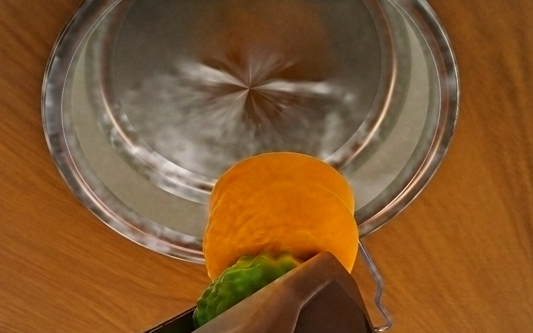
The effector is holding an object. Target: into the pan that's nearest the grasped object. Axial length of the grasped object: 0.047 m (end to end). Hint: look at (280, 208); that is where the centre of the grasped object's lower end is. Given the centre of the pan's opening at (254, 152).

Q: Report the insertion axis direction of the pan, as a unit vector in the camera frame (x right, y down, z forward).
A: [-0.06, -0.74, 0.67]

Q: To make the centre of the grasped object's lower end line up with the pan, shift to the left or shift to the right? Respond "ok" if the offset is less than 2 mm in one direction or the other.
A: Left

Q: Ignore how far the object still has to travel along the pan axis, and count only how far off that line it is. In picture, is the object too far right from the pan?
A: Yes

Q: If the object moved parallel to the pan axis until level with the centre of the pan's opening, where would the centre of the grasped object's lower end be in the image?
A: (279, 198)

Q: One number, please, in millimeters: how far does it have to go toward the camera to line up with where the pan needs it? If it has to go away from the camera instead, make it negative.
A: +16.9 mm

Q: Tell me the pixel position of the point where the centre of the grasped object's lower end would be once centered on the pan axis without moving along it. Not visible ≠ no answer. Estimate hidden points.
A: (255, 163)

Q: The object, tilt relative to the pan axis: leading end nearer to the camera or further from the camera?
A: Further

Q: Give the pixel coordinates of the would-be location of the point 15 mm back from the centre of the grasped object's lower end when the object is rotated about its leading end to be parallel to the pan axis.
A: (286, 254)

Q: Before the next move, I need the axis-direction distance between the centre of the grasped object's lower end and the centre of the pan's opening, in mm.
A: 3.8

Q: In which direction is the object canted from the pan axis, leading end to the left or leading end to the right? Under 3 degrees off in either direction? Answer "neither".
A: Right

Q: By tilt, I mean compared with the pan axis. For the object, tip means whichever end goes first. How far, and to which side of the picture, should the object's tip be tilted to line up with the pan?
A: 5° to the left
